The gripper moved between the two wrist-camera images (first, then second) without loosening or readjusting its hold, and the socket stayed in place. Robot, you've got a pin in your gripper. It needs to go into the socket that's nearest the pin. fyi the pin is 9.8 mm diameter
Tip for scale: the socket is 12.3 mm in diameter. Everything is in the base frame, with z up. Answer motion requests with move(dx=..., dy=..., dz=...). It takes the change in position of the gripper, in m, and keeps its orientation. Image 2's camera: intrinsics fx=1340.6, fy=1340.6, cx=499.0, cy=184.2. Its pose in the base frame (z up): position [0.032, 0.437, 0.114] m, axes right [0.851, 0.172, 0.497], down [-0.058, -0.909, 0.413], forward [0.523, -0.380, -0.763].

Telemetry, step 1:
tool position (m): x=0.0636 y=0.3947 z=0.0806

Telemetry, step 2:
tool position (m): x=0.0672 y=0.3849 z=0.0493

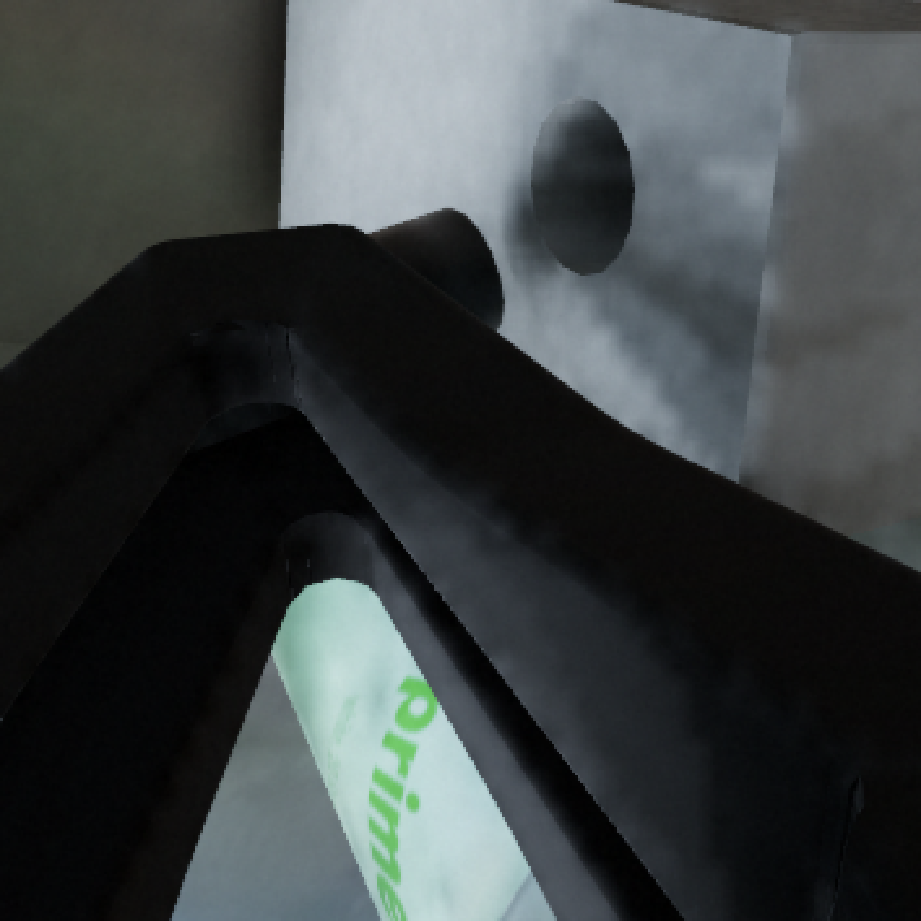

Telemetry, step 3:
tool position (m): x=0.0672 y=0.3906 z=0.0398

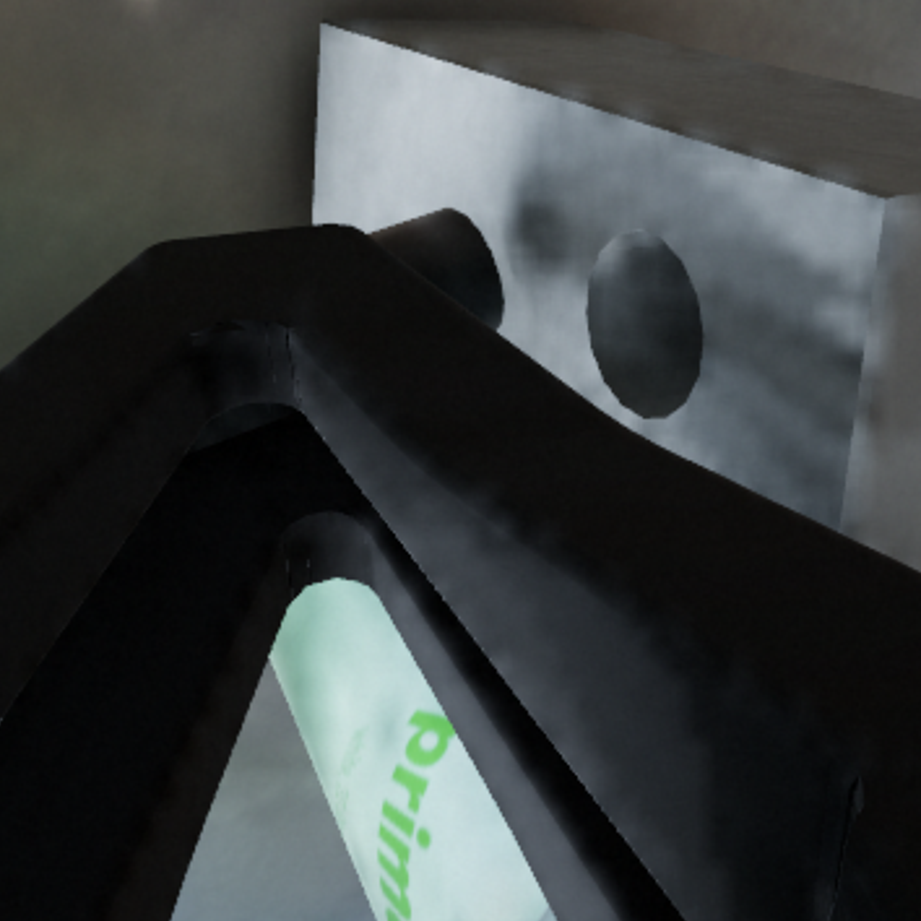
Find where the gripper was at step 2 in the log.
x=0.0672 y=0.3849 z=0.0493
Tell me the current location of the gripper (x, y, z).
x=0.0672 y=0.3906 z=0.0398
